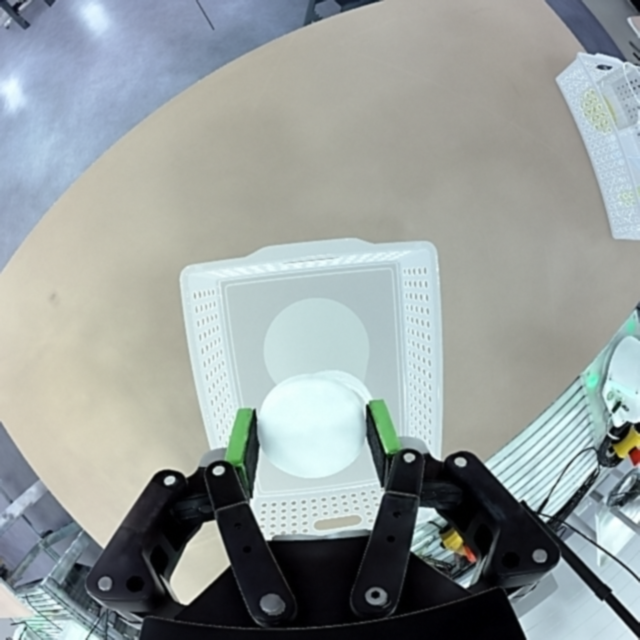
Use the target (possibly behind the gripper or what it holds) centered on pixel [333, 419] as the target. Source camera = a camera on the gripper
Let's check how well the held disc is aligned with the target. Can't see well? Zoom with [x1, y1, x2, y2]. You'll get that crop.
[160, 260, 410, 510]
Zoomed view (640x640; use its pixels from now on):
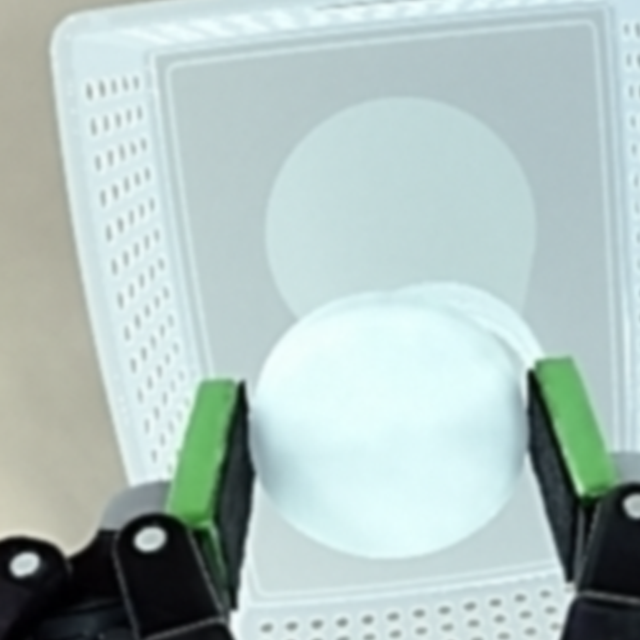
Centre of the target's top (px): [444, 408]
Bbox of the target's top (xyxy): [330, 302, 553, 504]
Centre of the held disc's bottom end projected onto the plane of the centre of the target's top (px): [387, 412]
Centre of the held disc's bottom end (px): [388, 415]
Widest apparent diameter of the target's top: 226 px
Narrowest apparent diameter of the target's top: 199 px
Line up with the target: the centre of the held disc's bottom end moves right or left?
Right
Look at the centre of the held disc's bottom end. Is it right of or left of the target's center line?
Left
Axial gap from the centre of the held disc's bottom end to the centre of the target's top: 1.1 mm
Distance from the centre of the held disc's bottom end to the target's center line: 11.3 mm
